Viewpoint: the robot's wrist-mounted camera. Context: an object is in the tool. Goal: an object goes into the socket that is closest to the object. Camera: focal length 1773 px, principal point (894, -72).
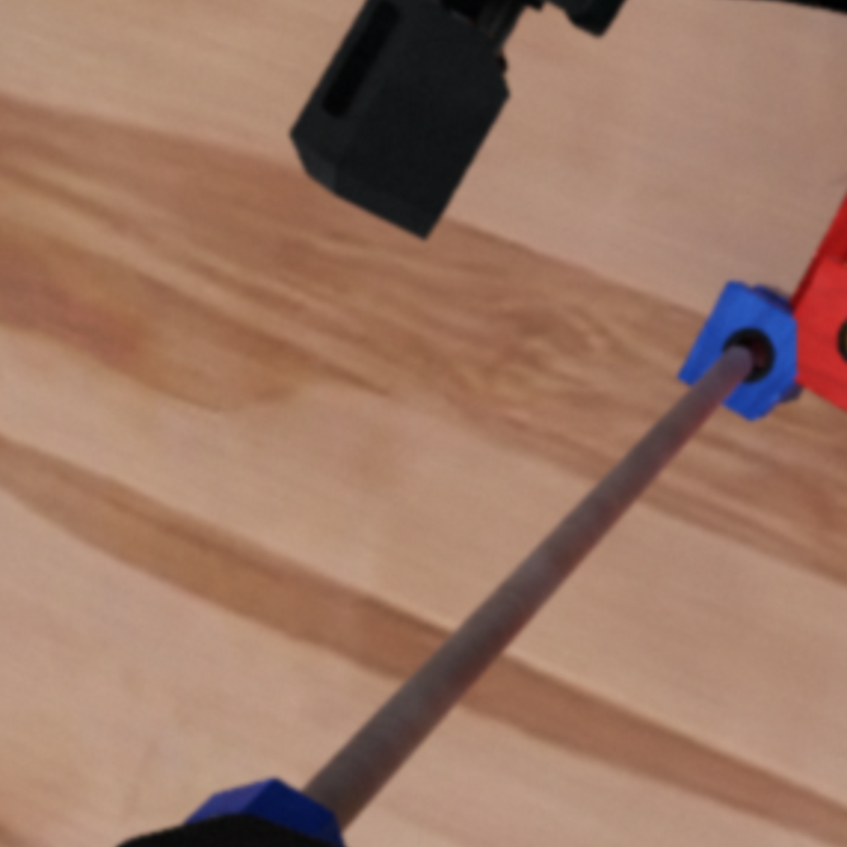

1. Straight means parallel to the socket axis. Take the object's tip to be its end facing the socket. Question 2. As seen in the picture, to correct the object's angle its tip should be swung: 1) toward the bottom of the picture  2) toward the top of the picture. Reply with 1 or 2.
1
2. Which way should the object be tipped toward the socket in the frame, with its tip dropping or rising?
dropping
